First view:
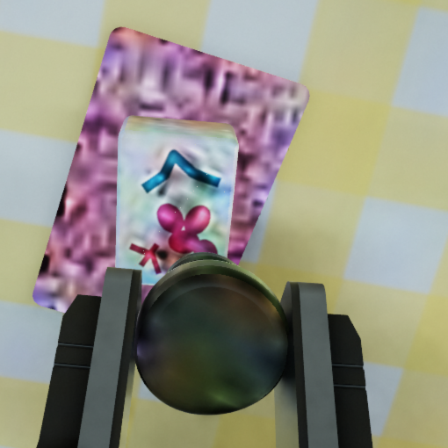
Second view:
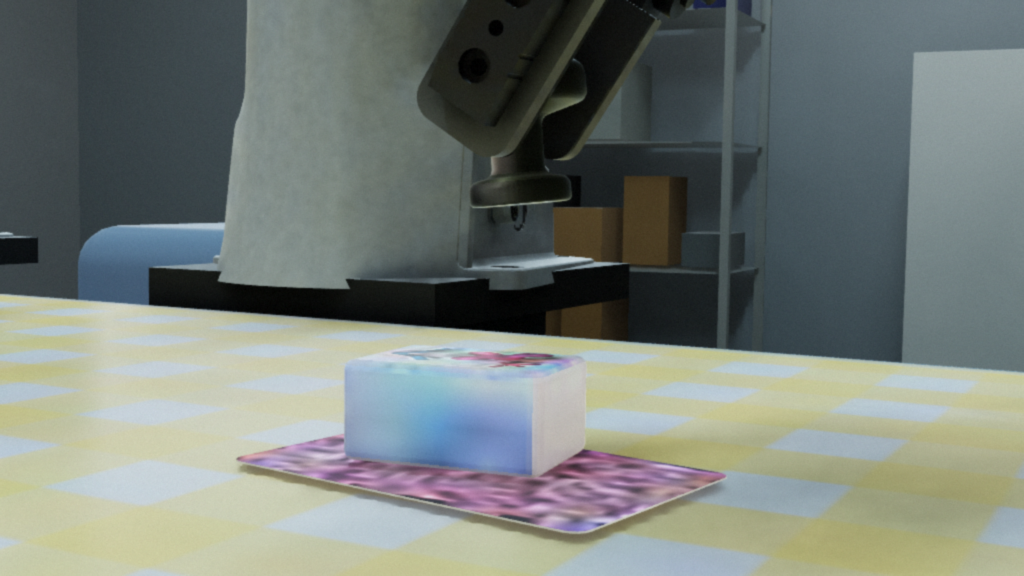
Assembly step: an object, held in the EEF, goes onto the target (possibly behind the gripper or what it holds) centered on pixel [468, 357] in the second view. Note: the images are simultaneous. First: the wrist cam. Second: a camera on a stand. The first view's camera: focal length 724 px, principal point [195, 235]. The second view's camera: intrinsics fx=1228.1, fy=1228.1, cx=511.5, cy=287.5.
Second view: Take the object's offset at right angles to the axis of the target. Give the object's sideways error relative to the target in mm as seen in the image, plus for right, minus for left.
+10.5 mm

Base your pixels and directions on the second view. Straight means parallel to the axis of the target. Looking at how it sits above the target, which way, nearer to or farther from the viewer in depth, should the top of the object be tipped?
Toward the viewer

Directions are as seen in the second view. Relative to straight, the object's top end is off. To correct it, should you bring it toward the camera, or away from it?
toward

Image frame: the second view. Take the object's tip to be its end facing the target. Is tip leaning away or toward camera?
toward

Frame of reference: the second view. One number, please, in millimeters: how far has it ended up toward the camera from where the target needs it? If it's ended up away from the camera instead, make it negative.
-4.3 mm

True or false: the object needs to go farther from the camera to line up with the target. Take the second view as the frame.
False

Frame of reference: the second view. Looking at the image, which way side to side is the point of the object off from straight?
Right

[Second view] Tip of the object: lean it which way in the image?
Left

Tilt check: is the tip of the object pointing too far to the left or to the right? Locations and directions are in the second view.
right
